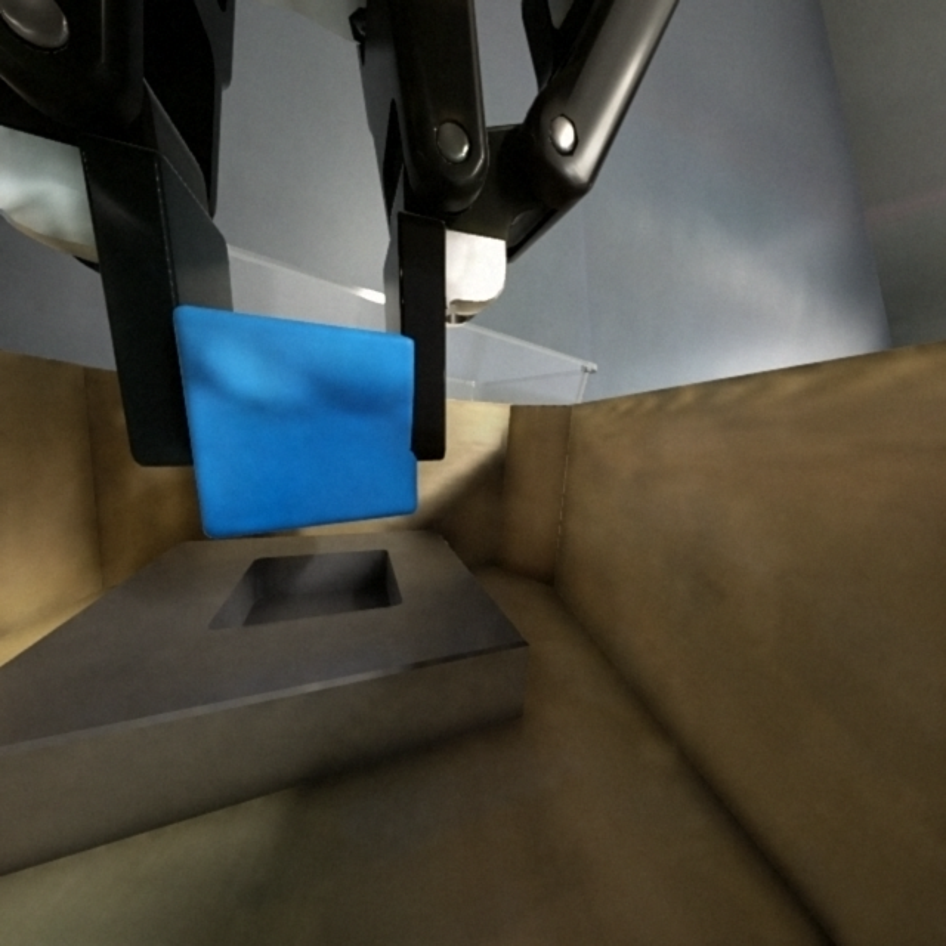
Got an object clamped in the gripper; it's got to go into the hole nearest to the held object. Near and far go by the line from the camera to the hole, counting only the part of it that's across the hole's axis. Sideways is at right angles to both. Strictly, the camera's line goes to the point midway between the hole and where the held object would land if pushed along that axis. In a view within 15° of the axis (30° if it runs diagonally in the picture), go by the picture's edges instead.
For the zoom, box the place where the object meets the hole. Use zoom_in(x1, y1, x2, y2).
zoom_in(70, 320, 550, 800)
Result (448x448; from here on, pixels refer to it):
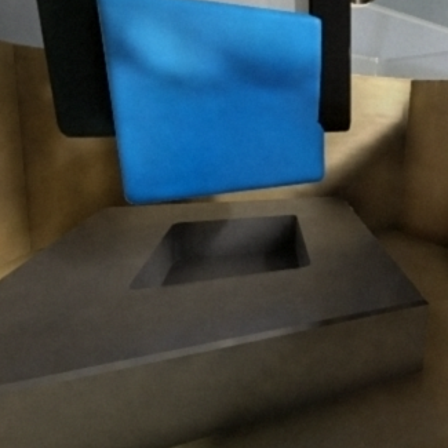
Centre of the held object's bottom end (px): (236, 171)
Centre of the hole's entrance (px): (234, 242)
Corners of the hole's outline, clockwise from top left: (173, 222), (296, 214), (311, 266), (125, 291)
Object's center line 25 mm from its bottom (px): (227, 43)
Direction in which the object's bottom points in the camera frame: [-0.03, 0.98, 0.19]
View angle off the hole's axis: 65 deg
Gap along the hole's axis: 17.6 mm
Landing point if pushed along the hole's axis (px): (235, 253)
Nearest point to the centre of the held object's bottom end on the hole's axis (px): (235, 166)

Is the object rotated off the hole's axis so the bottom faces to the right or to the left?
Right

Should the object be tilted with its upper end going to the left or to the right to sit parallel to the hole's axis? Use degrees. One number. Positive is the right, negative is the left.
4

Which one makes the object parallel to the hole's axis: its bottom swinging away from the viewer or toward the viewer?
Toward

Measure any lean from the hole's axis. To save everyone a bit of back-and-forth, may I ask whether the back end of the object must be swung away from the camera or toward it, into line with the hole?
Away

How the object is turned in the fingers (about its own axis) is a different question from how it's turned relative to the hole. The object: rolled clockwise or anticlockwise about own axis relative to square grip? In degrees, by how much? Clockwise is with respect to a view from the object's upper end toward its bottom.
Anticlockwise, 6 deg

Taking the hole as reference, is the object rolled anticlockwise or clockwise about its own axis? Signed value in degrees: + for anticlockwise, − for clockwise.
6

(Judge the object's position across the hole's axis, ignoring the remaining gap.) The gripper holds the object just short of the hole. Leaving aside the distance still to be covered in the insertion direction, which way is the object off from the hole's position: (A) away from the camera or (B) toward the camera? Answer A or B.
B

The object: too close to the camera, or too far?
Too close
